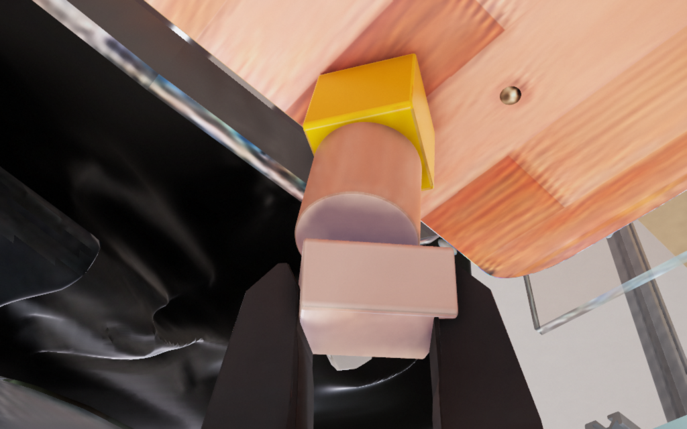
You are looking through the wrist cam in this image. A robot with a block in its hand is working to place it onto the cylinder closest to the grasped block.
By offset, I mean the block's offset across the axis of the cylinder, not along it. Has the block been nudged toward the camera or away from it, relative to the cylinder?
Toward it
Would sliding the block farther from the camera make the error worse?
No
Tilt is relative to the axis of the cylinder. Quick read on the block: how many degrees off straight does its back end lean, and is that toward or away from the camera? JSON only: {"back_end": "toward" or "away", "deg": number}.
{"back_end": "away", "deg": 20.1}
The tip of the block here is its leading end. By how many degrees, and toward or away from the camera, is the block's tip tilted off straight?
20.1 degrees, toward the camera.
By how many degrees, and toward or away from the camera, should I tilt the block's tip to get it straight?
20.1 degrees, away from the camera.
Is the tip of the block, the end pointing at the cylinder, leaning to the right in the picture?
No
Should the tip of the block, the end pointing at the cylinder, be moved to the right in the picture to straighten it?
Yes
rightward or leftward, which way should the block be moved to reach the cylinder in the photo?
leftward
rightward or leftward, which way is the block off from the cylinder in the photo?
rightward
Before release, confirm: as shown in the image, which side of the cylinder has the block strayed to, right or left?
Right
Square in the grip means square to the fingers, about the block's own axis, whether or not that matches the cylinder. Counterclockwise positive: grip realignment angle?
+10.7°
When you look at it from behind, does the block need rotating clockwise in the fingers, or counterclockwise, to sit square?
counterclockwise
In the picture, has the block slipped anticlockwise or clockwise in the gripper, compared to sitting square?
clockwise
